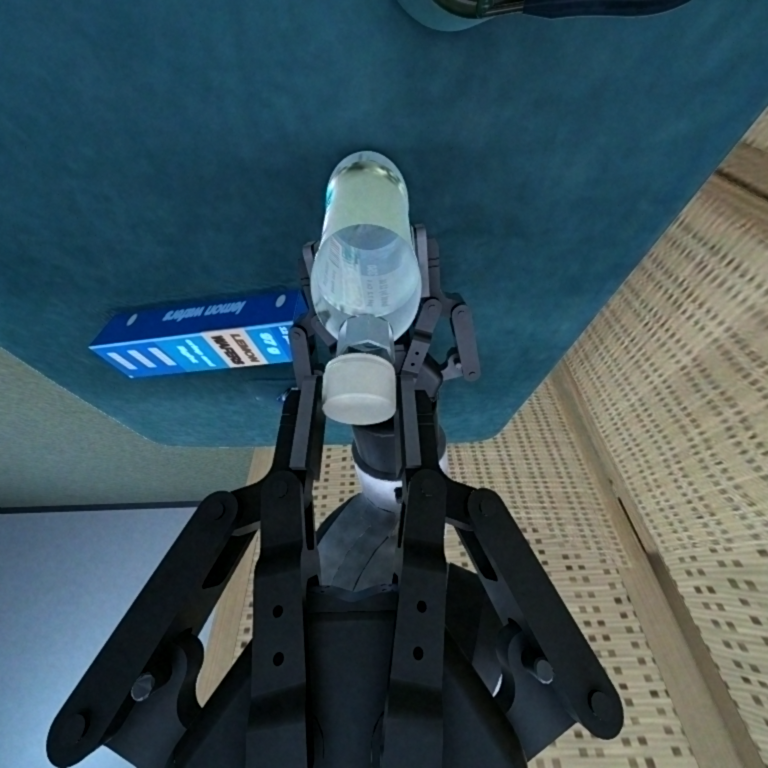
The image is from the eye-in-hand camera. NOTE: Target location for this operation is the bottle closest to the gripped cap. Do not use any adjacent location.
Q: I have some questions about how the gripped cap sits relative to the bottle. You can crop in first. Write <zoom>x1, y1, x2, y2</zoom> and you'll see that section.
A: <zoom>300, 310, 420, 430</zoom>
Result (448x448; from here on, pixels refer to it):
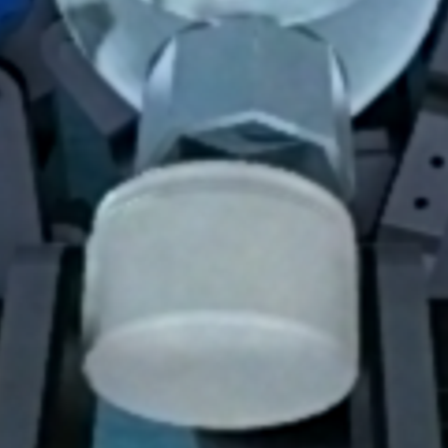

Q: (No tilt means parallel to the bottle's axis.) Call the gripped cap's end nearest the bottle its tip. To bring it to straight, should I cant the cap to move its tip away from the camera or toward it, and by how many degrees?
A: Tip away from the camera, 7°

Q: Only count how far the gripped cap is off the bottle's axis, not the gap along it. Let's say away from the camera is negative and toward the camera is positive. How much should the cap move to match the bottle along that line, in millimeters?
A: +4 mm

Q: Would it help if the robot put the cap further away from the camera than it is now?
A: No
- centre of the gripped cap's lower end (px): (225, 233)
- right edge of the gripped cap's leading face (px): (352, 236)
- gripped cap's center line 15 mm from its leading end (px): (221, 349)
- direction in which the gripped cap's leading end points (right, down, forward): [-0.01, -0.87, 0.48]
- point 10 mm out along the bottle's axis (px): (245, 257)
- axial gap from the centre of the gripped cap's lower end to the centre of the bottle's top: 4 mm
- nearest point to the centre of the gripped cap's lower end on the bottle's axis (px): (245, 213)
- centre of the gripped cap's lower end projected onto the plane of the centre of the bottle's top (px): (225, 207)
